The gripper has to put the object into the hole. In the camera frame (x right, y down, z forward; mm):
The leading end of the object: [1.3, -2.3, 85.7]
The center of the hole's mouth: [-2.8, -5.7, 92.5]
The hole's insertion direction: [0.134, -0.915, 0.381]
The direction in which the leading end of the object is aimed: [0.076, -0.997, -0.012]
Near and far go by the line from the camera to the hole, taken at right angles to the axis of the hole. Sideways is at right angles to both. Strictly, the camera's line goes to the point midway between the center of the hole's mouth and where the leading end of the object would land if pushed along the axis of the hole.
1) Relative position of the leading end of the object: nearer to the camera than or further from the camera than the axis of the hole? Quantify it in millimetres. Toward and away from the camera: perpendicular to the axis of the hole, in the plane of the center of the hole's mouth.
Nearer, 5.3 mm

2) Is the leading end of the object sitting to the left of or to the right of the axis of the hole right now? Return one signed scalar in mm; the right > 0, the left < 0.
+4.5

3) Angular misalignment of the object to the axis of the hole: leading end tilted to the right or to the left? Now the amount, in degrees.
Left, 4°

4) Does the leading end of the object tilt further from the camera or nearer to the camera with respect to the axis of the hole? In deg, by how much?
Nearer, 23°
